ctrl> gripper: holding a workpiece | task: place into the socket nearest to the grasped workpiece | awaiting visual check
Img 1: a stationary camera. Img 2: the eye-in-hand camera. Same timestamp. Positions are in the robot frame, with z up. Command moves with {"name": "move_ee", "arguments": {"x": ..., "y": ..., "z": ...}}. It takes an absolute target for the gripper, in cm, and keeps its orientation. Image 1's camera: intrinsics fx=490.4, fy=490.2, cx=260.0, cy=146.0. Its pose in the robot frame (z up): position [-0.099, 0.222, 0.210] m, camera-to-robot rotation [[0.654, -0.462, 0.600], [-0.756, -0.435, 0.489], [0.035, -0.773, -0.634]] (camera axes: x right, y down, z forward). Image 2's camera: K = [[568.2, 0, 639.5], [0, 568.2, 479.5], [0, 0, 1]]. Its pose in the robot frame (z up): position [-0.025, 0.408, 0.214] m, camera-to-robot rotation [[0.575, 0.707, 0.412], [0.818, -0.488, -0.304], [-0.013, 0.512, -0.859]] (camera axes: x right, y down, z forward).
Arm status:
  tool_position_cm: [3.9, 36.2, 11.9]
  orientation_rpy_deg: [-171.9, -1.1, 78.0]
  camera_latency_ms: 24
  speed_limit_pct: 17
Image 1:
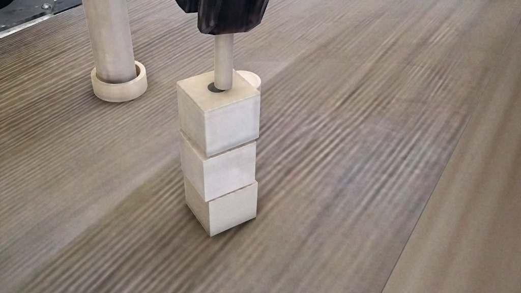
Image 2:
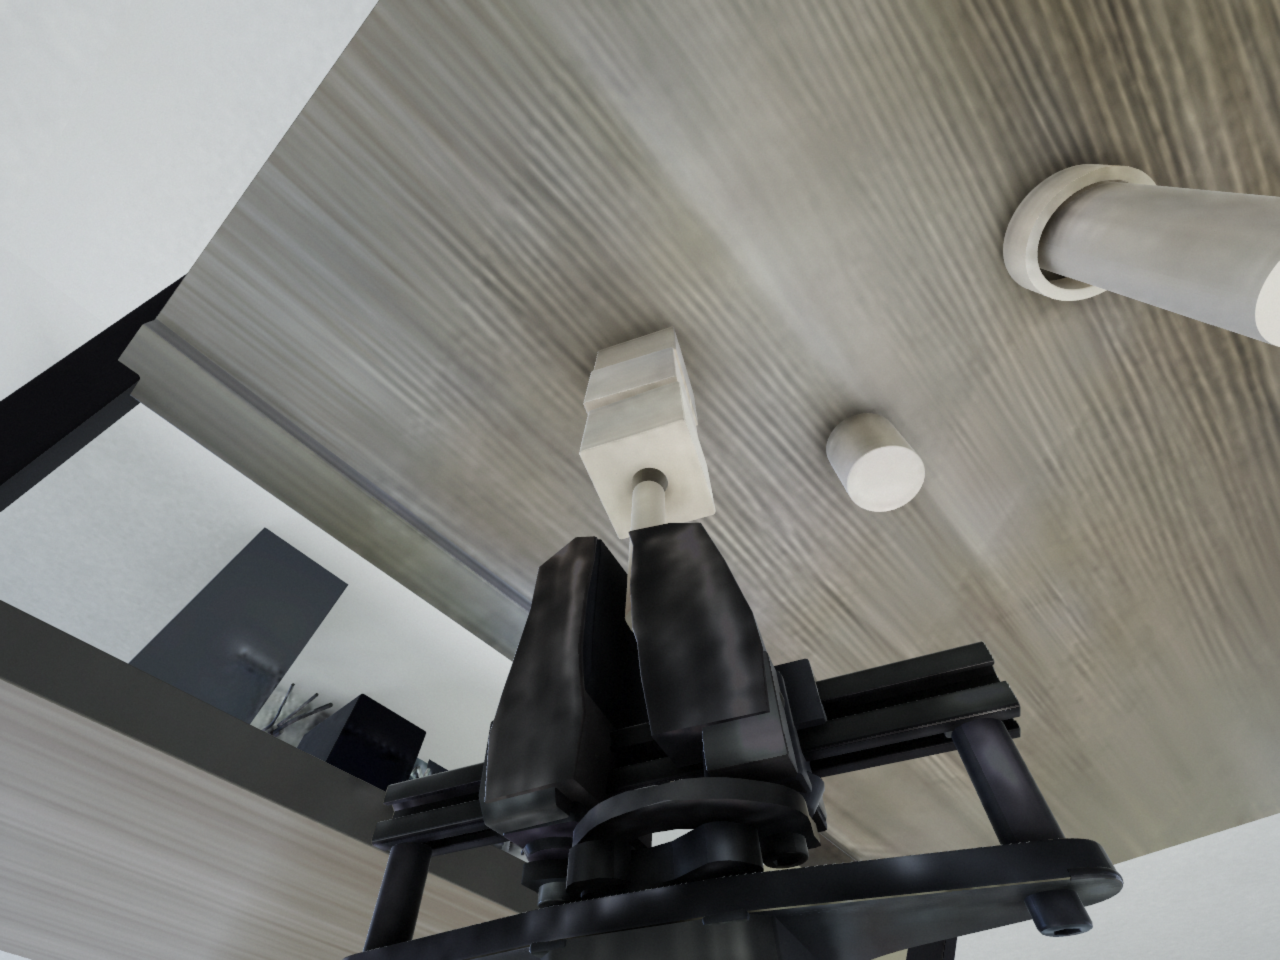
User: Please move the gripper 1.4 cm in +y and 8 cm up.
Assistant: {"name": "move_ee", "arguments": {"x": 3.9, "y": 37.6, "z": 19.9}}

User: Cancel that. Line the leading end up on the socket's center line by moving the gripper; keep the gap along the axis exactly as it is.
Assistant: {"name": "move_ee", "arguments": {"x": 3.7, "y": 36.4, "z": 11.9}}
